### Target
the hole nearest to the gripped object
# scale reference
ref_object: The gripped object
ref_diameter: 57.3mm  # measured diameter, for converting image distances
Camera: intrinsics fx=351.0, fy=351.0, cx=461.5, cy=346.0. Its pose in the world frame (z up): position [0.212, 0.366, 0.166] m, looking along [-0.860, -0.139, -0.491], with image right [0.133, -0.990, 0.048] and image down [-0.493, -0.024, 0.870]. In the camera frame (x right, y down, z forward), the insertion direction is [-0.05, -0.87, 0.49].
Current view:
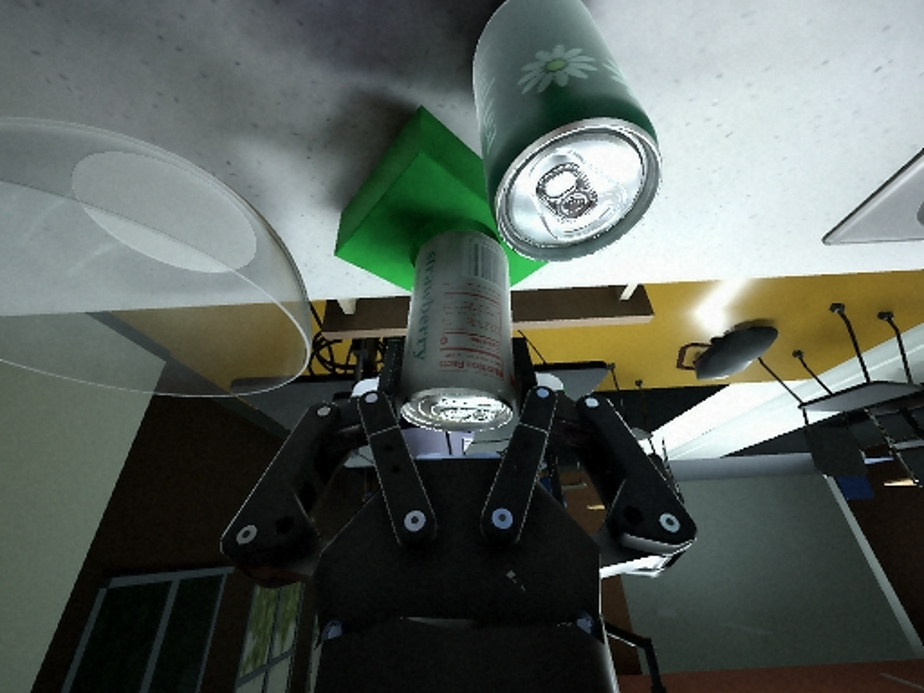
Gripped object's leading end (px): (462, 257)
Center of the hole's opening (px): (454, 254)
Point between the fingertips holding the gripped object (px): (457, 347)
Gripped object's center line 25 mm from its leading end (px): (461, 287)
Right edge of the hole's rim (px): (500, 251)
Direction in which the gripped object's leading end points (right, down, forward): [0.03, -0.86, 0.51]
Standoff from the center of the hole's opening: 3.6 mm
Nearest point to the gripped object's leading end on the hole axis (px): (454, 258)
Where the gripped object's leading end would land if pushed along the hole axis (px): (462, 252)
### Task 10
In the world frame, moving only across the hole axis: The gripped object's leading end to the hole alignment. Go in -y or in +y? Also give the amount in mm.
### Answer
+y, 4.7 mm
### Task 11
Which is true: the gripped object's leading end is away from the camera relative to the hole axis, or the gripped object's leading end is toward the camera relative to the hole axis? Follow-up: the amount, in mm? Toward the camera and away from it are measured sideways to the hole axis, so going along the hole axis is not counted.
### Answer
Toward, 0.6 mm
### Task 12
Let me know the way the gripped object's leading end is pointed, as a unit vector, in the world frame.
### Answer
[-0.01, -0.08, -1.00]
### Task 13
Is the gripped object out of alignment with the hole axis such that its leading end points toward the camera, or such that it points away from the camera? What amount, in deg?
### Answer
Away, 1.5°
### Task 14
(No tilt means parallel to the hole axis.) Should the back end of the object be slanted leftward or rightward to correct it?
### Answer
It should be slanted rightward.
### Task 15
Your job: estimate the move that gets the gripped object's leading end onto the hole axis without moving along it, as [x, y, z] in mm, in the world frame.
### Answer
[-1.4, 4.7, 0.0]
